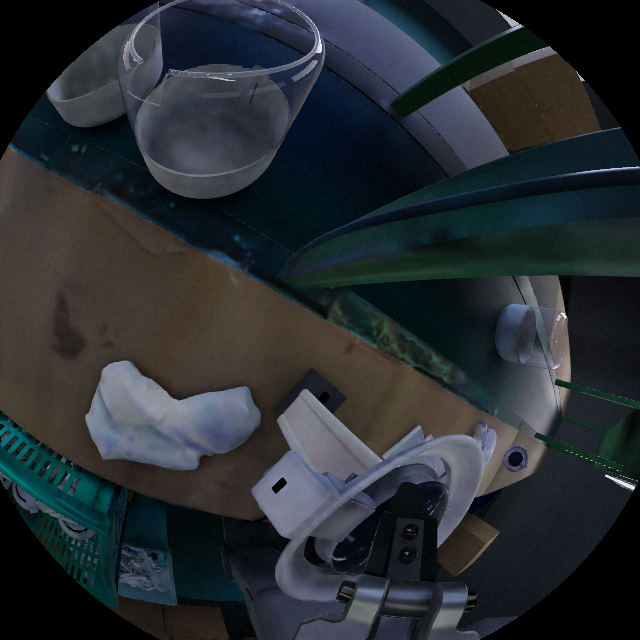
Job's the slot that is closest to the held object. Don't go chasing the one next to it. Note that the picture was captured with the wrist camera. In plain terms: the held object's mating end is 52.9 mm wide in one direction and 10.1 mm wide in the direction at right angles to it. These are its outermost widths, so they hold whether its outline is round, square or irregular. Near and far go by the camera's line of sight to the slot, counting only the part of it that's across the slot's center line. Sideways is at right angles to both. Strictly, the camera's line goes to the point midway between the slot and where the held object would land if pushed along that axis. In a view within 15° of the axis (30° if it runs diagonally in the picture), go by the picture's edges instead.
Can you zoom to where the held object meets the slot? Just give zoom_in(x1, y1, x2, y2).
zoom_in(230, 350, 400, 520)
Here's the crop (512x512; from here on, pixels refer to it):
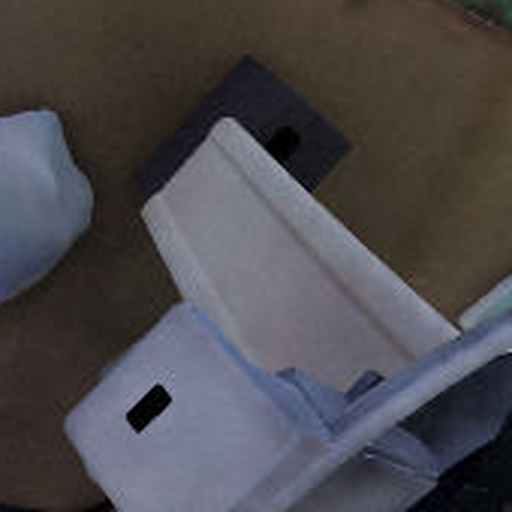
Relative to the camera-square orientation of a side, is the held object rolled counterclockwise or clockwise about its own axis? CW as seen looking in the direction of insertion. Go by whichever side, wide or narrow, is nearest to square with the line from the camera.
counterclockwise
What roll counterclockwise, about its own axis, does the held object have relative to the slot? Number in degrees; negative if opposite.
+2
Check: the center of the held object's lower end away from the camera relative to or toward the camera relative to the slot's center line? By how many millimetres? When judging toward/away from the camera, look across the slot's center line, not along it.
toward, 22.4 mm
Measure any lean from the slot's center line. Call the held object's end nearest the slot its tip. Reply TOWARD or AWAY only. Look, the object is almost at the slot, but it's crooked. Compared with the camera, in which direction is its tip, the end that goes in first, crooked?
AWAY
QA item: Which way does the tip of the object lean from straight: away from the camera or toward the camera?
The tip leans 4° away from the camera.
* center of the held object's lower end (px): (190,170)
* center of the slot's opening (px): (250,180)
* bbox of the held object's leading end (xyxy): [141, 118, 239, 221]
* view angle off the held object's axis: 28 deg
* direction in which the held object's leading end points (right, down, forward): [-0.37, -0.07, 0.93]
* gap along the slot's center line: 1.3 mm
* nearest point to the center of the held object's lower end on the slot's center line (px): (251,182)
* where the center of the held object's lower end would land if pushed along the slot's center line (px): (189,169)
